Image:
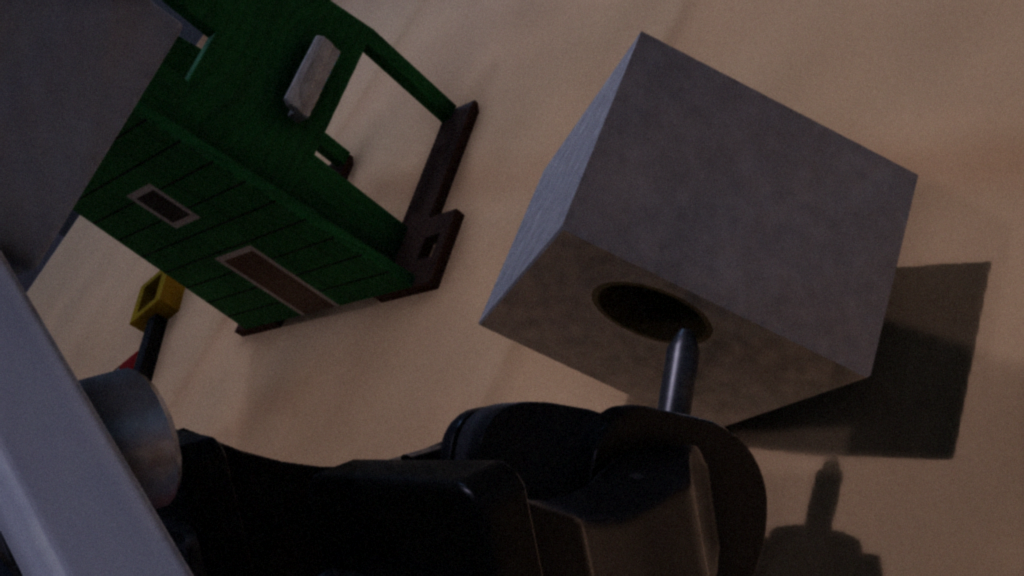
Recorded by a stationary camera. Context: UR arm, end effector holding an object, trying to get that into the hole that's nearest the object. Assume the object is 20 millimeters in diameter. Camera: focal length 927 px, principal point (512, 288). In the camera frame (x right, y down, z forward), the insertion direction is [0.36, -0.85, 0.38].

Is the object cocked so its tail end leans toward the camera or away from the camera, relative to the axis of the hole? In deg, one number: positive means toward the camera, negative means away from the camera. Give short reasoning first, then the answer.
If it were straight, the object would be seen about 66° from end-on
It's seen about 74° from end-on
Its tail end leans 74 - 66 = 8° away from the camera, so its leading end points toward the camera
So: -8
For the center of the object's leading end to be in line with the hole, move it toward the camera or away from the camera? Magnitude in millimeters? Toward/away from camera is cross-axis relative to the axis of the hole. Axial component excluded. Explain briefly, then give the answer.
Leading end at (686, 329), hole at (651, 314)
Gap along the axis ≈ 1.5 mm
Pushed straight in, it lands at (689, 322)
Its miss has a component of 4.6 px toward the camera
Scale that way ≈ 2.17 px/mm
Offset = 4.6 / 2.17 = 2.1 mm
So: away, 2.1 mm
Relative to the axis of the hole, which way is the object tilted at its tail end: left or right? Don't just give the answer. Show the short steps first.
Leading end at (686, 329)
10 mm back along its center line: (678, 382)
If it were straight, that would be at (670, 377)
The difference has a component of 8.8 px right
At about 5.63 px/mm, that's 8.8 / 5.63 = 1.6 mm
Its tail end leans asin(1.6 / 10) = 9° that way, so its leading end points left
So: right
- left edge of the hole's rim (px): (597, 296)
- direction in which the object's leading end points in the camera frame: [0.20, -0.94, 0.28]
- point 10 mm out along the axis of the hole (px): (634, 361)
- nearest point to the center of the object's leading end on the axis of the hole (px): (648, 321)
